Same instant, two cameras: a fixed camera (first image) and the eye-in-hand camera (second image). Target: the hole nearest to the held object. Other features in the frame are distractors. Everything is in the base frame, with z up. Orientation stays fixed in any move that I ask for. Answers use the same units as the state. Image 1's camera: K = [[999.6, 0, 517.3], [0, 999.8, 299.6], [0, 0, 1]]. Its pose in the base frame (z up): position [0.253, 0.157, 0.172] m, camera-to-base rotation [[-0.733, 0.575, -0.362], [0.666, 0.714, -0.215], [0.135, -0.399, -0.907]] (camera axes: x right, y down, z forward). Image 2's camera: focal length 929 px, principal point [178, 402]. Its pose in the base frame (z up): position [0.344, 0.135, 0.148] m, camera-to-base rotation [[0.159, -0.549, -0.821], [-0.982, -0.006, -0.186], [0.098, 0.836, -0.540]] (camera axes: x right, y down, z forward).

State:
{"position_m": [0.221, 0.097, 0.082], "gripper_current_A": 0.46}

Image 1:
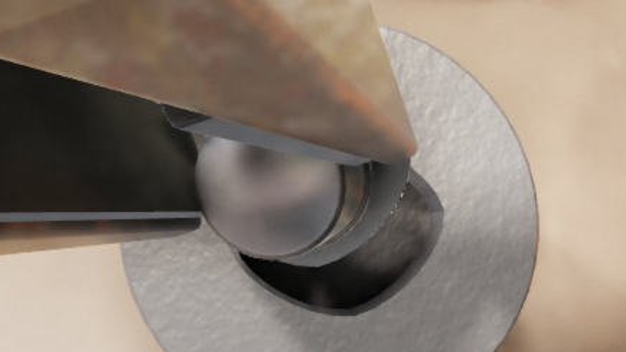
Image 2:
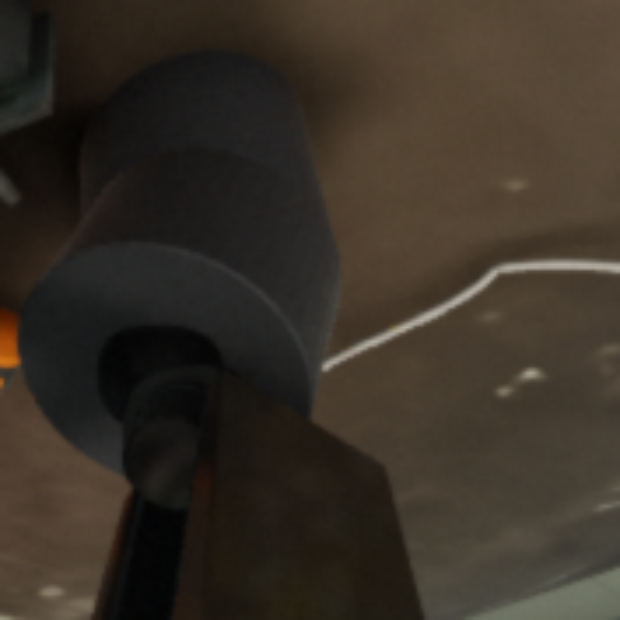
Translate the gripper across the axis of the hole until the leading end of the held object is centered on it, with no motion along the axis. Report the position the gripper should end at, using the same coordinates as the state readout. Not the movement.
[0.221, 0.104, 0.079]

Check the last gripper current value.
0.46 A
